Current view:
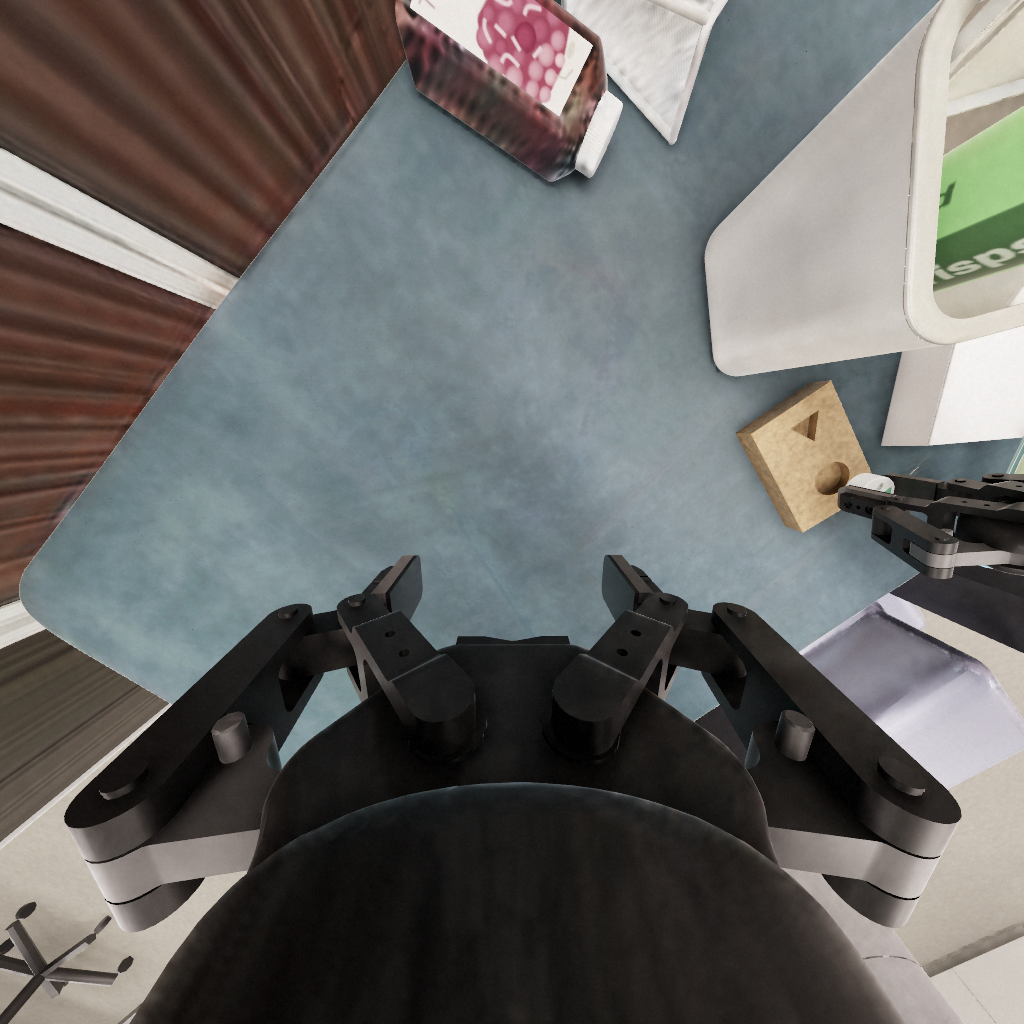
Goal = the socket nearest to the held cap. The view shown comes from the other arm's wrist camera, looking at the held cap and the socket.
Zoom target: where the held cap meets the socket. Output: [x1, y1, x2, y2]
[780, 440, 920, 580]
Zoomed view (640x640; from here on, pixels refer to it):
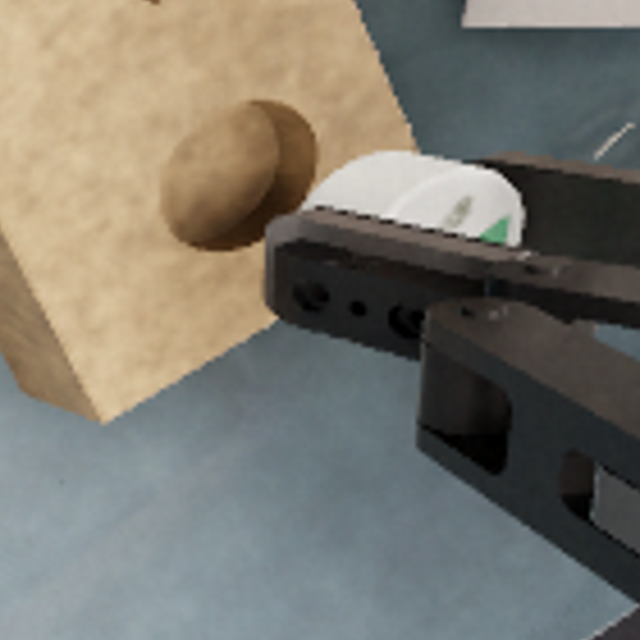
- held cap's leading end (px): [362, 229]
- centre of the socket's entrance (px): [238, 176]
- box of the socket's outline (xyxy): [160, 99, 317, 251]
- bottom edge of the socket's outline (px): [205, 251]
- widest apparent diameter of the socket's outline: 175 px
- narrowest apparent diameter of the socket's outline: 133 px
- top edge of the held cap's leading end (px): [404, 151]
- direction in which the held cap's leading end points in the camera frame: [-0.06, -0.33, 0.94]
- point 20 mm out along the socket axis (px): [335, 193]
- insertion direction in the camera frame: [-0.01, -0.27, 0.96]
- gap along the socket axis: 32 mm
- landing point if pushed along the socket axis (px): [204, 199]
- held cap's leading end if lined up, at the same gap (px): [401, 204]
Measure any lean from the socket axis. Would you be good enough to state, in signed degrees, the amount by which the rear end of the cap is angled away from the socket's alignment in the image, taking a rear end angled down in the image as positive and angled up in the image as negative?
+3.0°
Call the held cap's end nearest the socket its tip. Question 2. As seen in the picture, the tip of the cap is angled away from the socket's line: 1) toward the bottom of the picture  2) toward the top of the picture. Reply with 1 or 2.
2
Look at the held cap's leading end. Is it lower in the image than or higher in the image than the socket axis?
lower
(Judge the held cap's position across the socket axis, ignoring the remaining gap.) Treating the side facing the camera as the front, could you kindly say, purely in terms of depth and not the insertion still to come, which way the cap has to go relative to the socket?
Toward the back
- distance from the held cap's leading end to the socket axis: 8 mm
